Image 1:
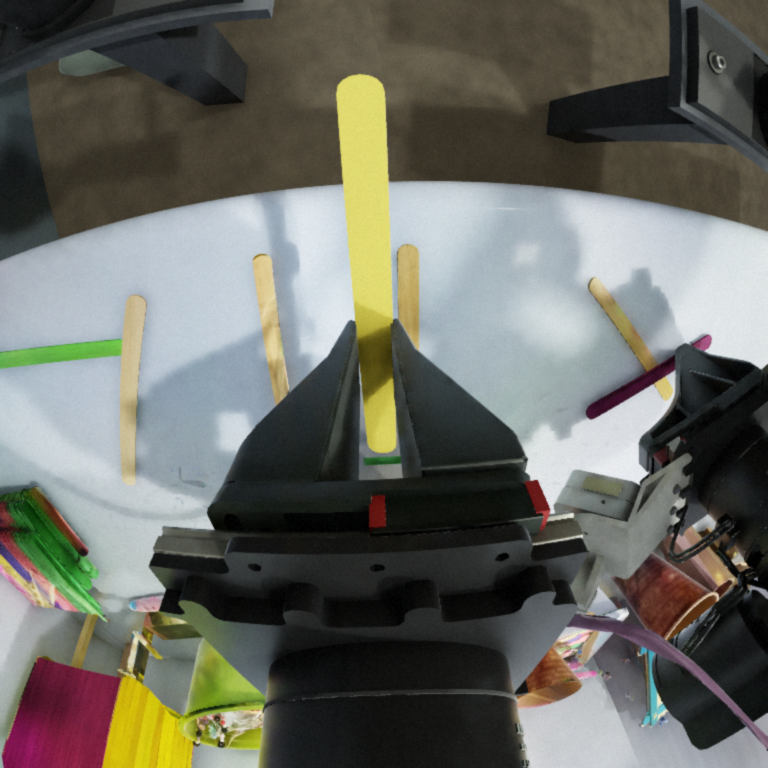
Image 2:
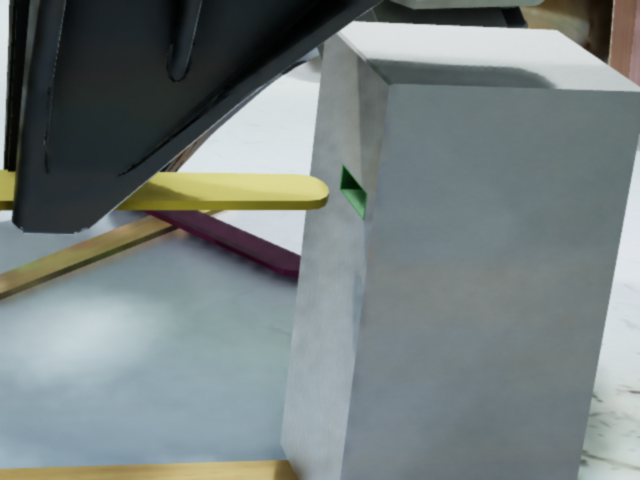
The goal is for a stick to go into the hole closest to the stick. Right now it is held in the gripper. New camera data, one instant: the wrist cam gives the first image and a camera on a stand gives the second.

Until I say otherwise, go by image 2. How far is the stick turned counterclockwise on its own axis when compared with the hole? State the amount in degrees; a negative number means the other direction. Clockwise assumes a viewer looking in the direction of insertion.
-4
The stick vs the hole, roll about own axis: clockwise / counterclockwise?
clockwise
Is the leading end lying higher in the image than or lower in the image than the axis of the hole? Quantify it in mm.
lower, 0.1 mm
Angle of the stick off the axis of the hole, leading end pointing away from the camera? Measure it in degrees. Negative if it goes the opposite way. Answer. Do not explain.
1
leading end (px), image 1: (383, 451)
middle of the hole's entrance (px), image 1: (383, 460)
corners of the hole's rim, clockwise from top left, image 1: (365, 458), (400, 456), (401, 463), (365, 465)
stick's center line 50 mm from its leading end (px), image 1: (375, 338)
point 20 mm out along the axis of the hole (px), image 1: (381, 421)
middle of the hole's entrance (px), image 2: (353, 191)
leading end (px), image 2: (327, 191)
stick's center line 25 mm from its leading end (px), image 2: (190, 190)
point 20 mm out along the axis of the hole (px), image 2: (244, 189)
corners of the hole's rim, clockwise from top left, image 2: (343, 165), (366, 193), (363, 218), (340, 189)
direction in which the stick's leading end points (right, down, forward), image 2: [0.96, 0.00, 0.29]
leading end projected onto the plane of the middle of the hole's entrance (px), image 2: (353, 191)
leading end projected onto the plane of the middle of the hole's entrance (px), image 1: (383, 460)
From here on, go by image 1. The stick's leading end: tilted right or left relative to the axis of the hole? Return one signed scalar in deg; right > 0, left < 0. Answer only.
1
